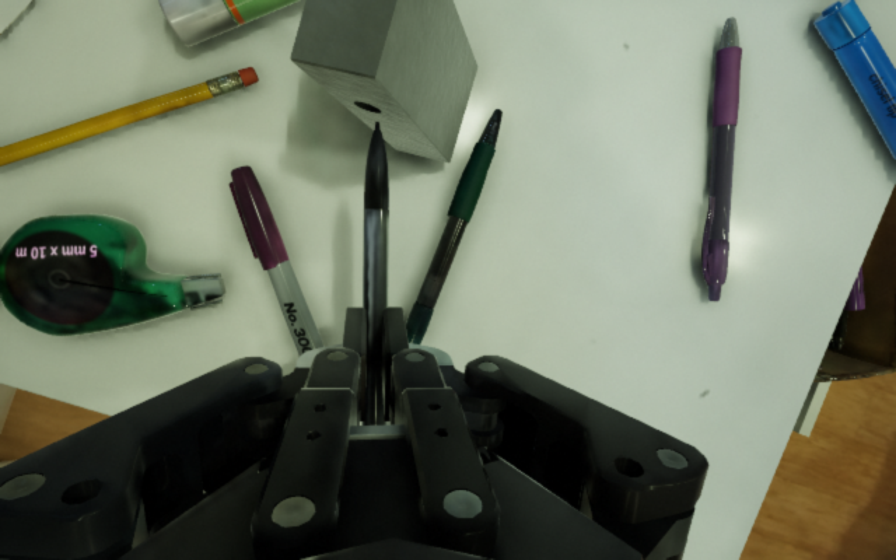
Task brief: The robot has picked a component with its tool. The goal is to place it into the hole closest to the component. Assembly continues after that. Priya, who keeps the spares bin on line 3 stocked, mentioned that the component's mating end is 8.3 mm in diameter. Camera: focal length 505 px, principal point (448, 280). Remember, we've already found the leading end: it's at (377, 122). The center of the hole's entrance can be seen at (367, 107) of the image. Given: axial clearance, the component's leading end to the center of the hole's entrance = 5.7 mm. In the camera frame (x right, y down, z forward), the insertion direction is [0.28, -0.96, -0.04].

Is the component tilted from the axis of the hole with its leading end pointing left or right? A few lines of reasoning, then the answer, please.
Leading end at (377, 122)
50 mm back along its center line: (375, 273)
If it were straight, that would be at (336, 268)
The difference has a component of 39.4 px right
At about 3.02 px/mm, that's 39.4 / 3.02 = 13.0 mm
Its rear end leans asin(13.0 / 50) = 15° that way, so its leading end points left
So: left
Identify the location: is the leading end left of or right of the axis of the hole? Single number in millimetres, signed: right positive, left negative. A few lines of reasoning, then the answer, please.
Leading end at (377, 122), hole at (367, 107)
Gap along the axis ≈ 5.7 mm
Pushed straight in, it lands at (382, 105)
Its miss has a component of 13.7 px right
Scale that way ≈ 3.06 px/mm
Offset = 13.7 / 3.06 = 4.5 mm
So: 4.5
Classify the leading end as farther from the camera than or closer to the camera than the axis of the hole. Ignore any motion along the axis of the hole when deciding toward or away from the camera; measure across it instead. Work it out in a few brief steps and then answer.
Leading end at (377, 122), hole at (367, 107)
Gap along the axis ≈ 5.7 mm
Pushed straight in, it lands at (382, 105)
Its miss has a component of 6.8 px closer to the camera
Scale that way ≈ 0.71 px/mm
Offset = 6.8 / 0.71 = 9.6 mm
So: closer
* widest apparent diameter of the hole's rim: 29 px
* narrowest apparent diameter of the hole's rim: 7 px
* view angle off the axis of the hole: 77 deg
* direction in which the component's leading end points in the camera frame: [0.03, -0.99, -0.10]
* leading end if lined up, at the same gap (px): (363, 123)
